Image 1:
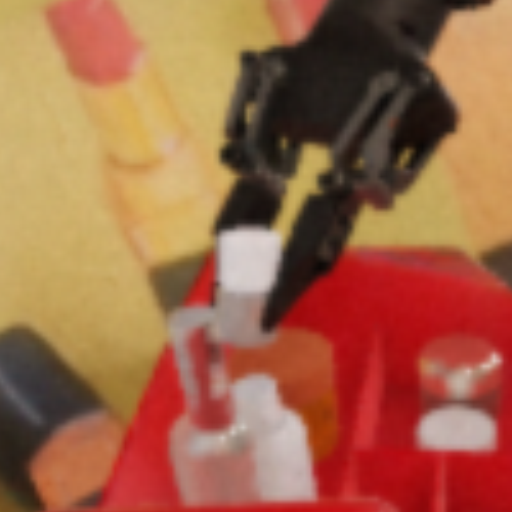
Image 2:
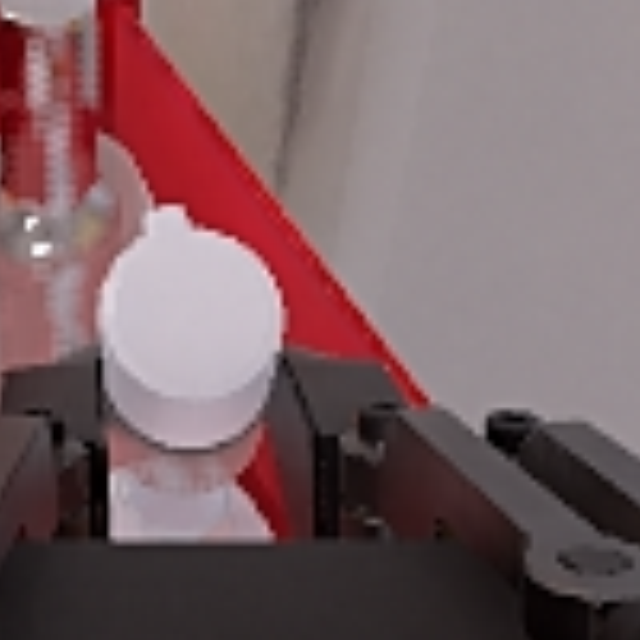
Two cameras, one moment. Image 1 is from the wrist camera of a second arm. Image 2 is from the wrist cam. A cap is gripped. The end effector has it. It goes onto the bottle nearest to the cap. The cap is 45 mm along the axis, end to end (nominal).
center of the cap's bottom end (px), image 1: [246, 337]
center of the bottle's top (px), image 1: [252, 388]
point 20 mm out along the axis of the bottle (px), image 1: [245, 350]
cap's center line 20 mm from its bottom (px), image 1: [248, 292]
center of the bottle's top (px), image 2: [174, 482]
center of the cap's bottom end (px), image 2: [181, 412]
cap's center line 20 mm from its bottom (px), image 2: [185, 370]
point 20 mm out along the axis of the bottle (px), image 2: [178, 415]
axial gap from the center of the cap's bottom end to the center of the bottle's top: 24.8 mm
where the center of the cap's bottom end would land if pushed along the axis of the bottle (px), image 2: [175, 496]
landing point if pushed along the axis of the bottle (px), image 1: [255, 385]
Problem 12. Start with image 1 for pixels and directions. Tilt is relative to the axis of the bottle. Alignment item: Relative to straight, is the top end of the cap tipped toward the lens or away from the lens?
The top end is tipped 10.7° away from the lens.
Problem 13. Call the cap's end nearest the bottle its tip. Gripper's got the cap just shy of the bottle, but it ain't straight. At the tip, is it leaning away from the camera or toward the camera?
Toward
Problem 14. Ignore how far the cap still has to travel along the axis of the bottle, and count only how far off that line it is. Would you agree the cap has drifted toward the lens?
No
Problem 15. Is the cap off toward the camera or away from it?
away
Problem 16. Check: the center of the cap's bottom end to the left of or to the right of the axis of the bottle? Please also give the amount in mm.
1.5 mm right
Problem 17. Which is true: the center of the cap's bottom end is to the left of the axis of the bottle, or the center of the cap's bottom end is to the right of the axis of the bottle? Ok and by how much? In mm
1.5 mm right
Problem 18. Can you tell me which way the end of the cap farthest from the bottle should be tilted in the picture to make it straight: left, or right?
Left
